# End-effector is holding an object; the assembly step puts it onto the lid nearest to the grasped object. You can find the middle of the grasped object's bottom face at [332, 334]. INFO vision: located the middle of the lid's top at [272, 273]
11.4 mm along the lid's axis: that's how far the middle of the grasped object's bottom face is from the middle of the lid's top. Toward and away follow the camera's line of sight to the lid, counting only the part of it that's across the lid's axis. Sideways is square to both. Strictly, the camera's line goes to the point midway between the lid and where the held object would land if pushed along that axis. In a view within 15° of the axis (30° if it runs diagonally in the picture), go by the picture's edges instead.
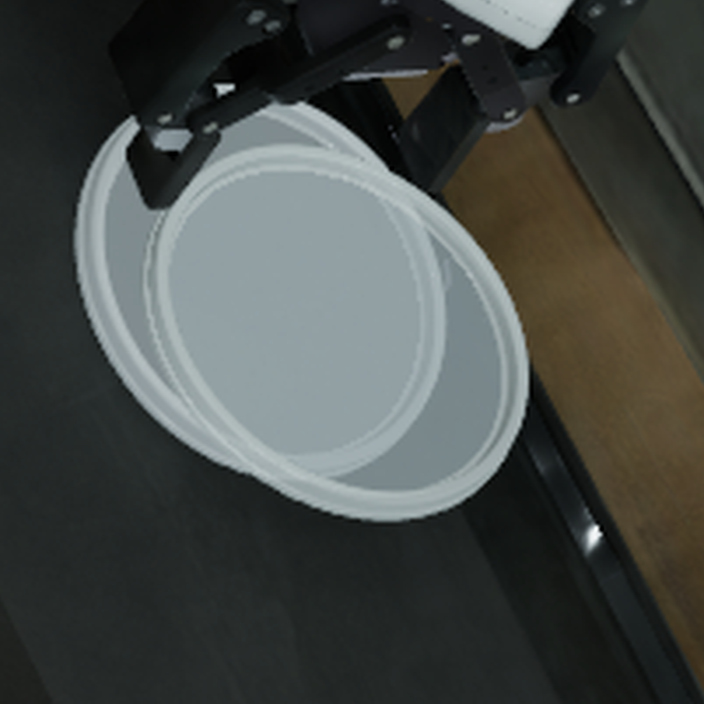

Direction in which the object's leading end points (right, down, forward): [-0.45, 0.54, 0.71]
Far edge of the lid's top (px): [402, 183]
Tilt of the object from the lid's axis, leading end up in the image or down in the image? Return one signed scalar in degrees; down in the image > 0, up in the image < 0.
+9
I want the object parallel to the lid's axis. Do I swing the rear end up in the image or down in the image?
Down
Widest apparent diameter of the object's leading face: 424 px
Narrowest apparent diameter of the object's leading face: 310 px
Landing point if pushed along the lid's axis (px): [311, 349]
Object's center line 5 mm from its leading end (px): [340, 325]
